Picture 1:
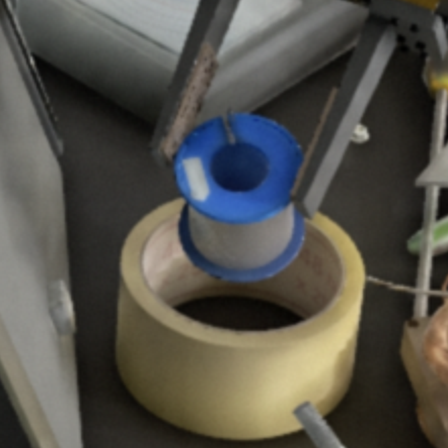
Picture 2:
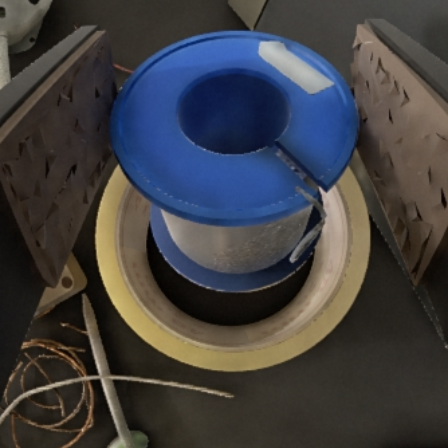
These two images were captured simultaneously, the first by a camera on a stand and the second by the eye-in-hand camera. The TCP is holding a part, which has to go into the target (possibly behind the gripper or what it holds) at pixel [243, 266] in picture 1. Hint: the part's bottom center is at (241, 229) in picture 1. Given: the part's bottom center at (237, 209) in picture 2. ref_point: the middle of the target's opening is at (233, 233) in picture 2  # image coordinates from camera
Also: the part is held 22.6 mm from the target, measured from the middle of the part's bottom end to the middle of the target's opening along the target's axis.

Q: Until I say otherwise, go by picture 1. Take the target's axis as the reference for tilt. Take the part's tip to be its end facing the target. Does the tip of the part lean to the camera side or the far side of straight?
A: It leans to the far side, by 19°.
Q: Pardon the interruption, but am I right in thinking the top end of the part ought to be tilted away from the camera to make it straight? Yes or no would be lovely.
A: Yes
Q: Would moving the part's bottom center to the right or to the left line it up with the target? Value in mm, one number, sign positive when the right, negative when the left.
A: 2.1
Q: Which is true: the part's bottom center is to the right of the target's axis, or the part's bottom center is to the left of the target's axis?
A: Left
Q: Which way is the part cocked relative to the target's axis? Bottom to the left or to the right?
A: Right
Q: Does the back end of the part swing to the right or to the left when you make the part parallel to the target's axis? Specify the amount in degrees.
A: Right, 4 deg
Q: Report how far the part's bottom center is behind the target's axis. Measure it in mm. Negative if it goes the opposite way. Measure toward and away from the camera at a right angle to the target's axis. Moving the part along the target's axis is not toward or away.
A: -4.7
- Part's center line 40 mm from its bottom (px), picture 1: (239, 172)
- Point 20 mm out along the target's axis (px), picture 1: (246, 227)
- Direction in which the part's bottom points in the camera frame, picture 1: [0.00, 0.50, 0.86]
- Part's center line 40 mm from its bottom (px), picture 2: (234, 120)
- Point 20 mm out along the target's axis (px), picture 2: (235, 228)
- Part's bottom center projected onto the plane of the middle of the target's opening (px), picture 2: (235, 219)
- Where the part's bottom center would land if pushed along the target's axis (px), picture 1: (237, 273)
